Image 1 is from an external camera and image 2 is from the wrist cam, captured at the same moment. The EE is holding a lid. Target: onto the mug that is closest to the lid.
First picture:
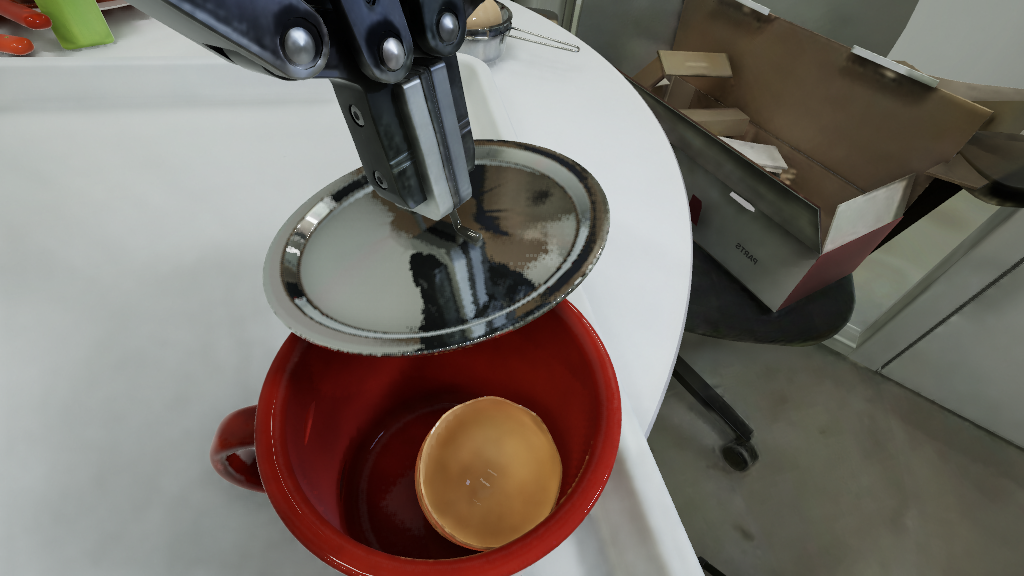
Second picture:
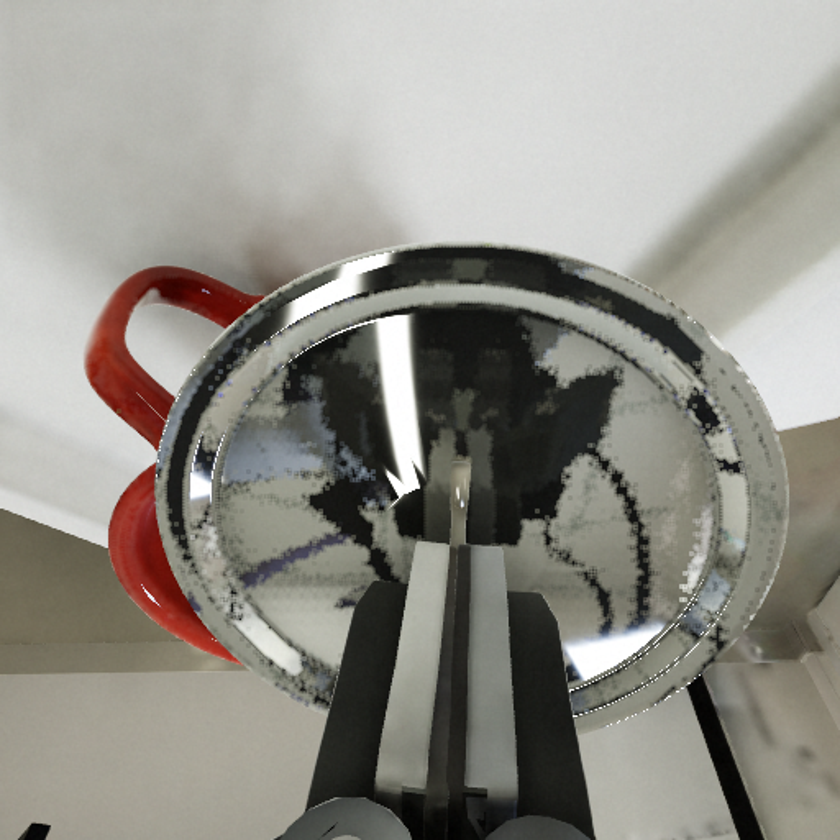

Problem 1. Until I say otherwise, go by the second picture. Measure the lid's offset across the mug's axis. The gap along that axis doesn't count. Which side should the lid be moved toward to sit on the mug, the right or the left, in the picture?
left
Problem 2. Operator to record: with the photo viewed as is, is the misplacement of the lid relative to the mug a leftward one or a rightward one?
Rightward
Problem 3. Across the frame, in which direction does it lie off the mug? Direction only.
right
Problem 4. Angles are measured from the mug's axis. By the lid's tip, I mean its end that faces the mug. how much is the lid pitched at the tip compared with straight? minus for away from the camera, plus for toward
-12°
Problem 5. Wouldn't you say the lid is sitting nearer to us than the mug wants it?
Yes
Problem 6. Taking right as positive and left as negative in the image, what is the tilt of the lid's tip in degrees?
5°
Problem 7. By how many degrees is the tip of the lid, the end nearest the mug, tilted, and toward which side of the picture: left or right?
5° to the right
